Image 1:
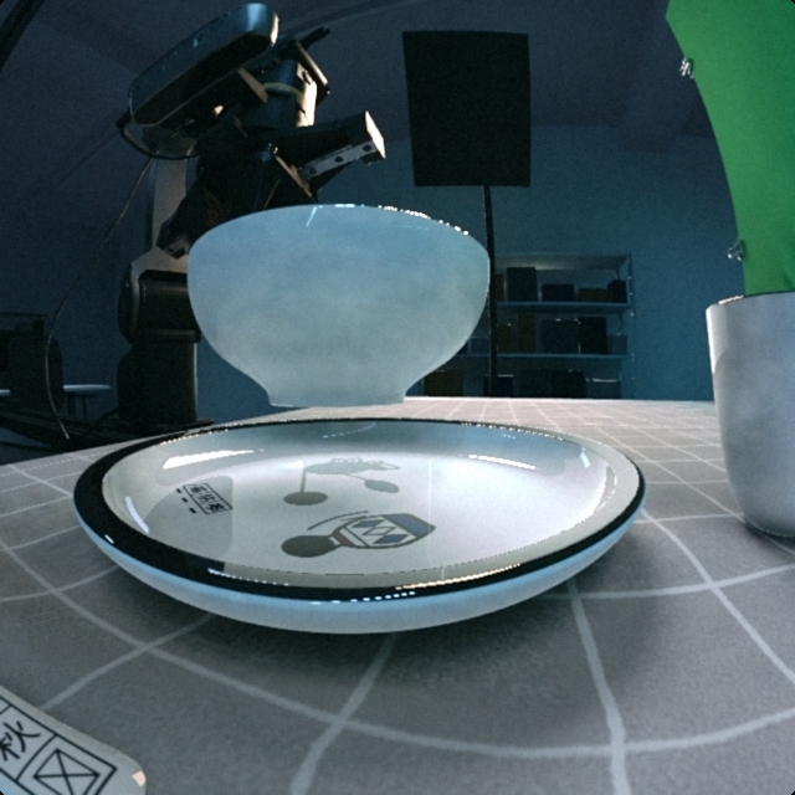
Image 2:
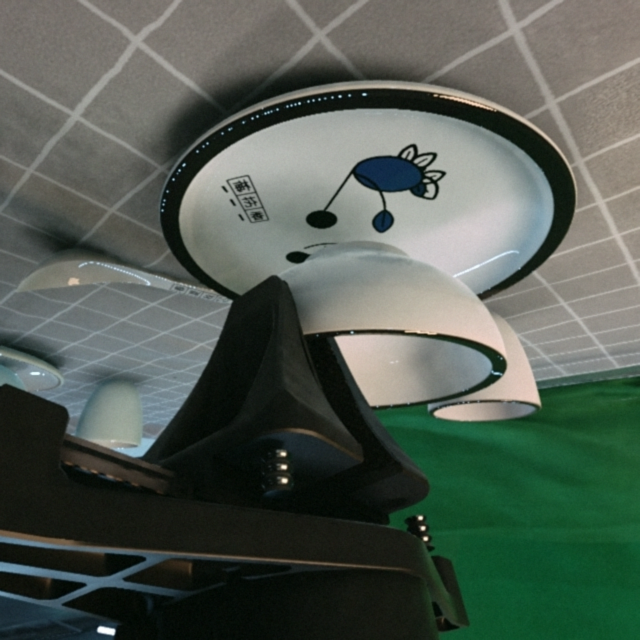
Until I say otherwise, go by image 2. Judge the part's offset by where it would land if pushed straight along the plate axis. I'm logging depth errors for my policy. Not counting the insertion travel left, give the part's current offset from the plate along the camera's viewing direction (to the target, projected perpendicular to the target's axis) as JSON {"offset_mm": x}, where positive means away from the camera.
{"offset_mm": -11.3}
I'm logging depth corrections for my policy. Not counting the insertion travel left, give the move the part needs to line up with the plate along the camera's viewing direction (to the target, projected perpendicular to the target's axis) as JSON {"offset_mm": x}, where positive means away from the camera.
{"offset_mm": 11.3}
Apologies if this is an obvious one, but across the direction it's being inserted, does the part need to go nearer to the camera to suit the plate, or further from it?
further
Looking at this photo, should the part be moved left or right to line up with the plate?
It should be moved right.
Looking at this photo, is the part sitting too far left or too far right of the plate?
It's sitting too far left.
